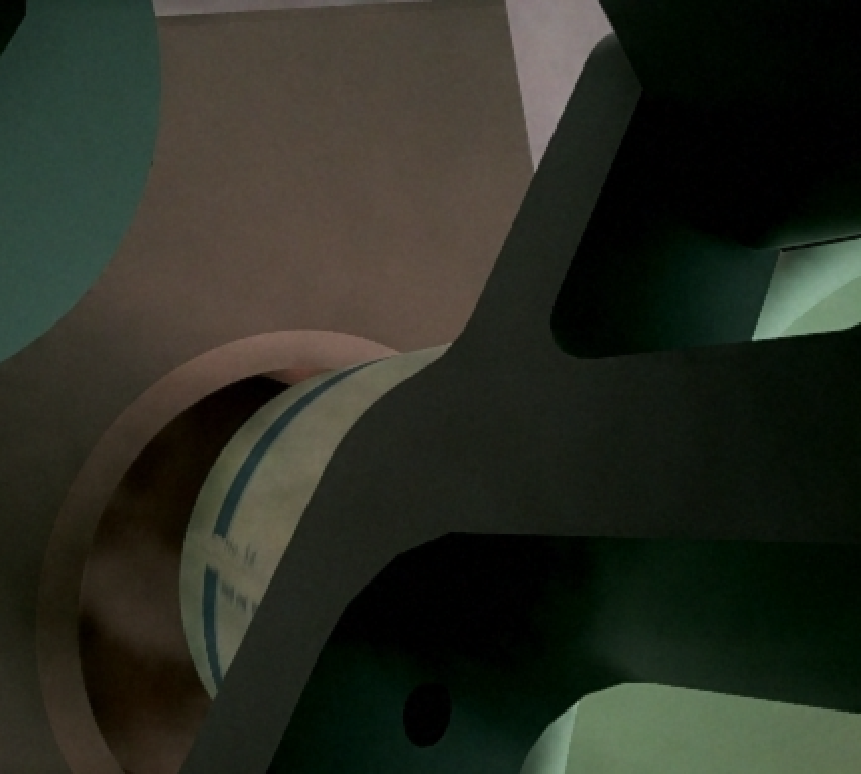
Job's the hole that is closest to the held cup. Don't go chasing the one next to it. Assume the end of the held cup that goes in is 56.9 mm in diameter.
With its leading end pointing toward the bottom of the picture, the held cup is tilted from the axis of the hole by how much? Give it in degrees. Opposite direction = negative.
-3
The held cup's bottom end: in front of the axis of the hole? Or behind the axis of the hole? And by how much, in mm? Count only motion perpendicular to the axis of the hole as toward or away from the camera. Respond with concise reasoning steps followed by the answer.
Leading end at [377, 569], hole at [311, 604]
Gap along the axis ≈ 2.4 mm
Pushed straight in, it lands at [367, 566]
Its miss has a component of 44.3 px away from the viewer
Scale that way ≈ 6.91 px/mm
Offset = 44.3 / 6.91 = 6.4 mm
So: behind, 6.4 mm
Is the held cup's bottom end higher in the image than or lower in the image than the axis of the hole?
higher
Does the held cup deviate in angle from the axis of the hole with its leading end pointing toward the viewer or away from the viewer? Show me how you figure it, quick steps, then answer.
If it were straight, the held cup would be seen about 32° from end-on
It's seen about 29° from end-on
Its tail end leans 32 - 29 = 3° toward the viewer, so its leading end points away from the viewer
So: away
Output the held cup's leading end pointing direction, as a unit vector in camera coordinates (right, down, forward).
[-0.44, -0.02, 0.90]
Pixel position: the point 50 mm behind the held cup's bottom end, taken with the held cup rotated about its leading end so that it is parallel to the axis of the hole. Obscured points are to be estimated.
[670, 641]
